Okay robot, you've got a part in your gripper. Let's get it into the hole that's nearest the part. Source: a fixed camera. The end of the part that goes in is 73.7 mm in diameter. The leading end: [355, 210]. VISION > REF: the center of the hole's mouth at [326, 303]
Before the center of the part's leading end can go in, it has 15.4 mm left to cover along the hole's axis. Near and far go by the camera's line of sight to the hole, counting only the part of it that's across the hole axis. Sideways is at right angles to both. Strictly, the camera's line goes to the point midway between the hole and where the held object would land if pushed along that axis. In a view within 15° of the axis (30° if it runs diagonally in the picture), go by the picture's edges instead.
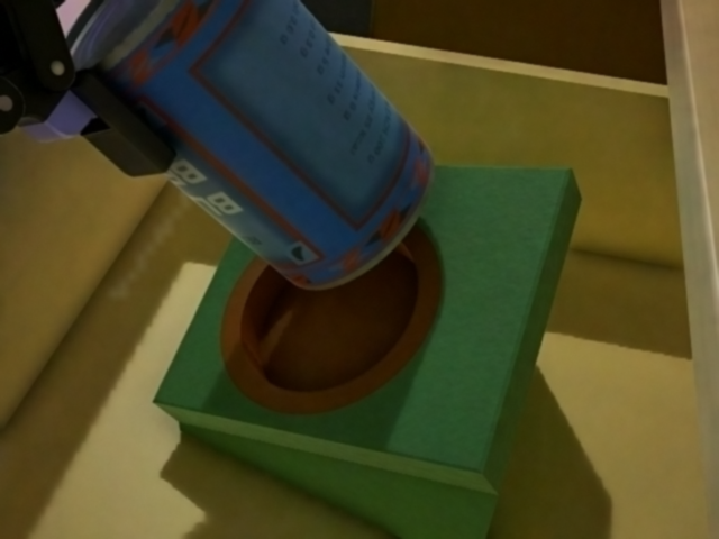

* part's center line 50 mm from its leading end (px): [267, 125]
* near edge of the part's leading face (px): [388, 255]
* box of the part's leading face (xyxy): [283, 135, 435, 290]
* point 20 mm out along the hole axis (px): [303, 275]
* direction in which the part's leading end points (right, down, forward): [0.61, 0.56, 0.56]
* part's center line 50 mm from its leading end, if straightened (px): [297, 123]
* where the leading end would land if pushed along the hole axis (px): [370, 233]

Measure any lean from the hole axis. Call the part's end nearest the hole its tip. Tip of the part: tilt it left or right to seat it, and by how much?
Left by 10°

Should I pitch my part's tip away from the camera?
Yes.

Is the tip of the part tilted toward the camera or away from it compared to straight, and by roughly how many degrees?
Toward the camera, 13°

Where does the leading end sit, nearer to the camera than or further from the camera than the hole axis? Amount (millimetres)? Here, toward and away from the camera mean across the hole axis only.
further, 16 mm

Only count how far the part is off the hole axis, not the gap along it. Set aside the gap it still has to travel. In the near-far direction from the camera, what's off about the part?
It's too far from the camera.
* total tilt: 17 degrees
